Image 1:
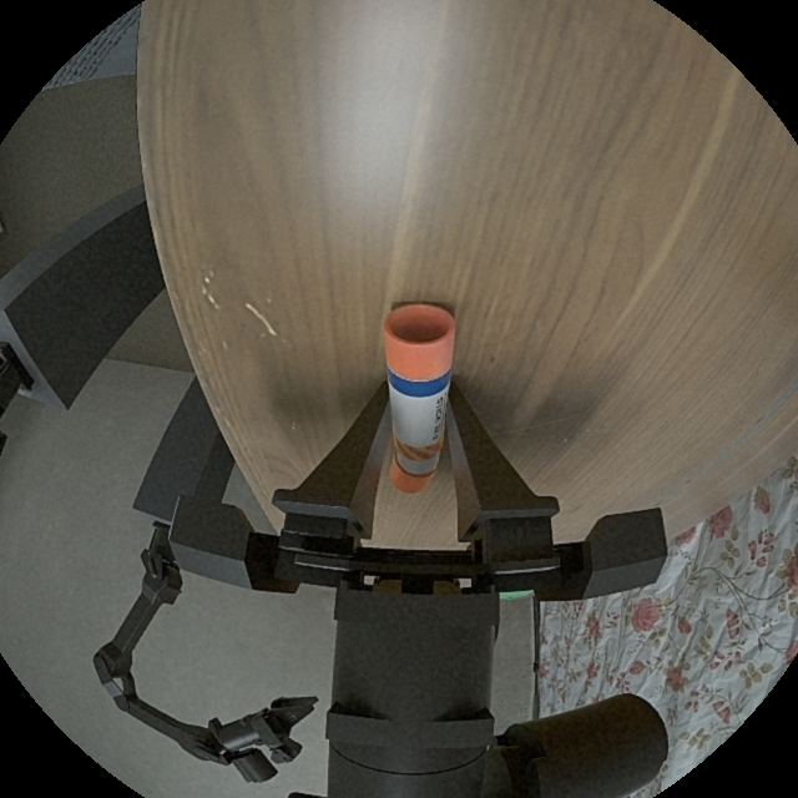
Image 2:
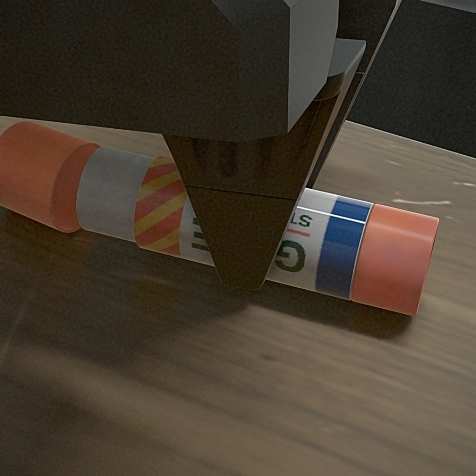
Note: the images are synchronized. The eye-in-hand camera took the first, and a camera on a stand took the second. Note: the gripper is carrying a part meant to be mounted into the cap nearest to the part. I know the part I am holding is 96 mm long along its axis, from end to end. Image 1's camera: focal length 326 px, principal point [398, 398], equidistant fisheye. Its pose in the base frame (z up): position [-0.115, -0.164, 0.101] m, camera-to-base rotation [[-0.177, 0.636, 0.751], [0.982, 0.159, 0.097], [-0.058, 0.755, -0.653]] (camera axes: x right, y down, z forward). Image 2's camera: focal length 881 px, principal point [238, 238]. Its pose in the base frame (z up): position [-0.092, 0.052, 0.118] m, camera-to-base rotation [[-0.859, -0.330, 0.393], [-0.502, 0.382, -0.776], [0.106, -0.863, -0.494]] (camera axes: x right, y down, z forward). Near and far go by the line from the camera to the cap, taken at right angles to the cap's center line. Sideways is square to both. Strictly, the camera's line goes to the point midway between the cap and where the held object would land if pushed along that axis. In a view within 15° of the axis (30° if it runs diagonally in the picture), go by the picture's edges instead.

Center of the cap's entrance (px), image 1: [417, 457]
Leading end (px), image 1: [418, 456]
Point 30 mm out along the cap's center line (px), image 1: [429, 430]
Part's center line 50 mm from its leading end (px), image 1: [419, 402]
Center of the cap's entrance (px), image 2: [80, 188]
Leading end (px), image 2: [95, 188]
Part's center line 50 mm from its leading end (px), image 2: [261, 227]
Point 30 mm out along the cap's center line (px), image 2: [166, 221]
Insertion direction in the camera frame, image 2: [-0.86, -0.33, 0.38]
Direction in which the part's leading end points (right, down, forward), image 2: [-0.95, -0.23, 0.22]
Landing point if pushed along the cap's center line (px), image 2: [81, 183]
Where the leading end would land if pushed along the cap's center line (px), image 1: [416, 460]
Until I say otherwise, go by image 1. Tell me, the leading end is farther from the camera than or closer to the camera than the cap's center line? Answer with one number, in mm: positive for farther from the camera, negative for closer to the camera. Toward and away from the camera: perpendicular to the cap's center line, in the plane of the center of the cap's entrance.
-2
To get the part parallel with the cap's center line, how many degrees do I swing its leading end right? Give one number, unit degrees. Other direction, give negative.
-11
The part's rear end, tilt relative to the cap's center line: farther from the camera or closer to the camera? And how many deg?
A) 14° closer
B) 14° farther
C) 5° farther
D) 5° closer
D
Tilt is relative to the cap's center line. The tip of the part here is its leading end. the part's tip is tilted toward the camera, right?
no
